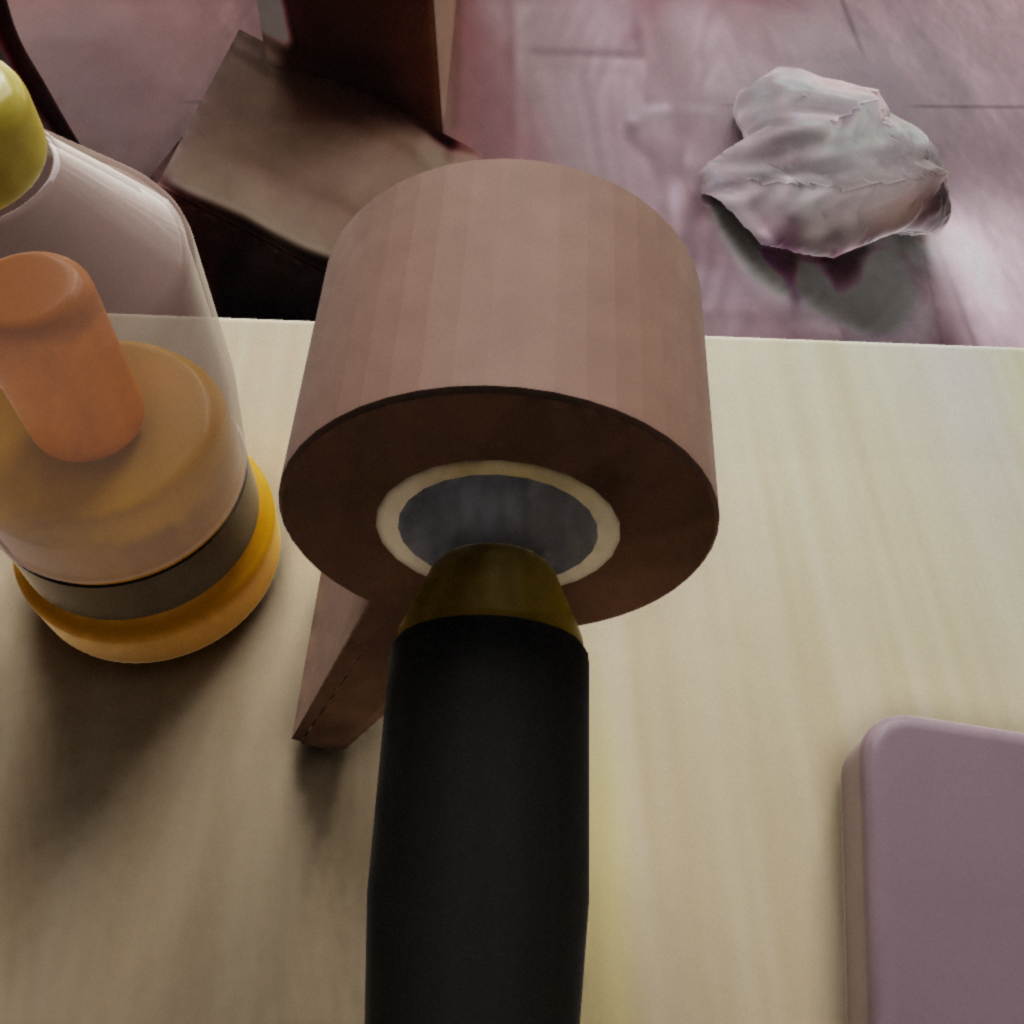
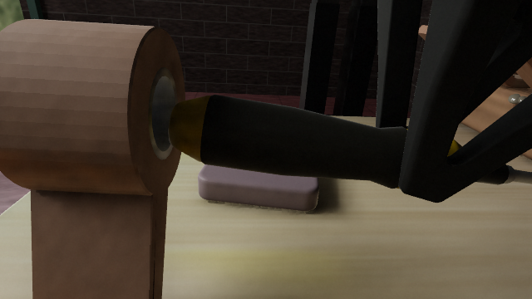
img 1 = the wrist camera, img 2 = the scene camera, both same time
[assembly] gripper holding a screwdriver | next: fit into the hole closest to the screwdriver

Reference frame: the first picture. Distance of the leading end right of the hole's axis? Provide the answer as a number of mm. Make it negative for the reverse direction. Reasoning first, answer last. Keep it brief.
Leading end at [494, 556], hole at [497, 533]
Gap along the axis ≈ 1.5 mm
Pushed straight in, it lands at [494, 545]
Its miss has a component of 2.1 px left
Scale that way ≈ 8.2 px/mm
Offset = 2.1 / 8.2 = 0.3 mm
So: -0.3
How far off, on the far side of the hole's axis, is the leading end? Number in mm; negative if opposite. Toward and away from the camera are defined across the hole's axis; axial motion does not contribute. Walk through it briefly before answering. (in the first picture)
The first picture: leading end at [494, 556], hole at [497, 533]
The second picture: leading end at [170, 123], hole at [165, 114]
Let g be the gap along the axis, d the offset away from the first picture's camera, and s the offset to the right in the first picture
s ≈ -0.3 mm
In the first picture it looks 2.9 mm out along the axis: 0.84 g + 0.54 d = 2.9
In the second picture it looks 2.9 mm across the axis (down is positive): 0.95 d - 0.31 s = 2.9
Solving: g = 1.6 mm, d = 3.0 mm
So: 3.0
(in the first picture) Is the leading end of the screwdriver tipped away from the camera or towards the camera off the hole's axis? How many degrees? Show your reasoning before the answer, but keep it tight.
Leading end at [494, 556]
30 mm back along its center line: [482, 807]
If it were straight, that would be at [478, 799]
The difference has a component of 9.9 px away from the camera
At about 2.88 px/mm, that's 9.9 / 2.88 = 3.4 mm
Its back end leans asin(3.4 / 30) = 7° that way, so its leading end points towards the camera
So: 7° towards
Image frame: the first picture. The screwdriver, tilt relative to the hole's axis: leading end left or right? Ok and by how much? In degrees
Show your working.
Leading end at [494, 556]
30 mm back along its center line: [482, 807]
If it were straight, that would be at [478, 799]
The difference has a component of 4.6 px right
At about 9.33 px/mm, that's 4.6 / 9.33 = 0.5 mm
Its back end leans asin(0.5 / 30) = 1° that way, so its leading end points left
So: 1° left
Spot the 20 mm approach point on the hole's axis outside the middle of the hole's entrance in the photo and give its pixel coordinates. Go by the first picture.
[487, 686]
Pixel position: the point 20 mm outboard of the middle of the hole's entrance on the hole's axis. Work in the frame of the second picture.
[227, 117]
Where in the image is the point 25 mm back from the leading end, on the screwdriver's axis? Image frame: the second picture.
[246, 135]
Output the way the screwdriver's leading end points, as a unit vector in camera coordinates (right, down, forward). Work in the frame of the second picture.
[-0.99, -0.15, -0.08]
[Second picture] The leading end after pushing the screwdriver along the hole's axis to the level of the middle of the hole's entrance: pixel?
[165, 123]
